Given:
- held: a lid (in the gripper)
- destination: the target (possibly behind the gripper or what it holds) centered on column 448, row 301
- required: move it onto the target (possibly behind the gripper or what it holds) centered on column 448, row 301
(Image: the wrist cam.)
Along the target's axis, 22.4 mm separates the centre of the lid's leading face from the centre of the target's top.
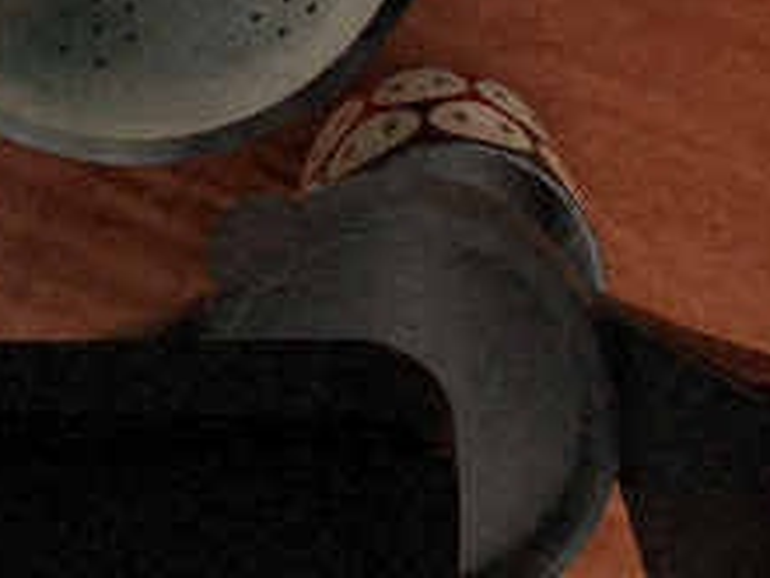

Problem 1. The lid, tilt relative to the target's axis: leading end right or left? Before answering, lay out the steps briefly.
Leading end at (401,372)
10 mm back along its center line: (400,432)
If it were straight, that would be at (405,431)
The difference has a component of 5.0 px left
At about 6.75 px/mm, that's 5.0 / 6.75 = 0.7 mm
Its back end leans asin(0.7 / 10) = 4° that way, so its leading end points right
Final answer: right

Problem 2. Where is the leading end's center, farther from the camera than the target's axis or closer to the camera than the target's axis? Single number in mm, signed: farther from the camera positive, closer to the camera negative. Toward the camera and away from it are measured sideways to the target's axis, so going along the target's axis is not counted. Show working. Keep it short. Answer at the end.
Leading end at (401,372), target at (448,301)
Gap along the axis ≈ 22.4 mm
Pushed straight on, it lands at (393,270)
Its miss has a component of 39.0 px closer to the camera
Scale that way ≈ 5.12 px/mm
Offset = 39.0 / 5.12 = 7.6 mm
Final answer: -7.6

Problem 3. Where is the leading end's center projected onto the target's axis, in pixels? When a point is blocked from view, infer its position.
(465,408)

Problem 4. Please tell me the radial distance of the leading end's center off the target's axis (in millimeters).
12.4 mm
